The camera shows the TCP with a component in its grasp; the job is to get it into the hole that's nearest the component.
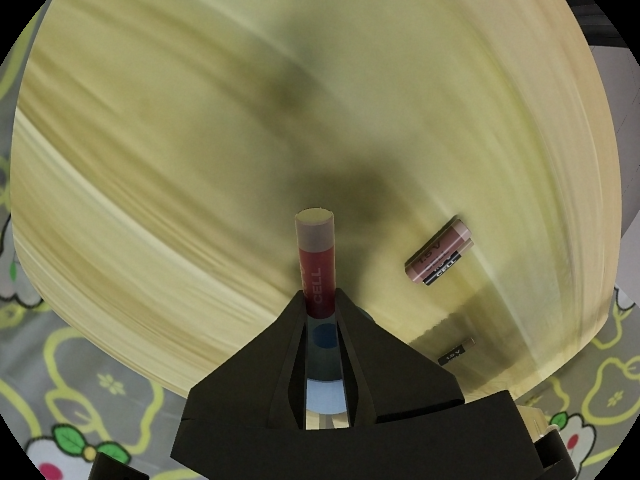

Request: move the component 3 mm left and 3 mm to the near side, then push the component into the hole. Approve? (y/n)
No. That move goes the wrong way. Move the component 3 mm right and 3 mm to the near side. Then slide it straight in.

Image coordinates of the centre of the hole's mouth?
[327, 335]

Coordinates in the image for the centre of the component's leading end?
[320, 310]

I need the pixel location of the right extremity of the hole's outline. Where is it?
[344, 334]

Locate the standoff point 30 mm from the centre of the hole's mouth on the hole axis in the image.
[326, 294]

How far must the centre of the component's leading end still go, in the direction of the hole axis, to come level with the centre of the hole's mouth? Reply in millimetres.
17 mm

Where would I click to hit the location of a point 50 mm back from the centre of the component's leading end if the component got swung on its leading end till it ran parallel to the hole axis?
[315, 215]

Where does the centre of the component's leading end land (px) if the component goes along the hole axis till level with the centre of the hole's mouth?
[322, 331]
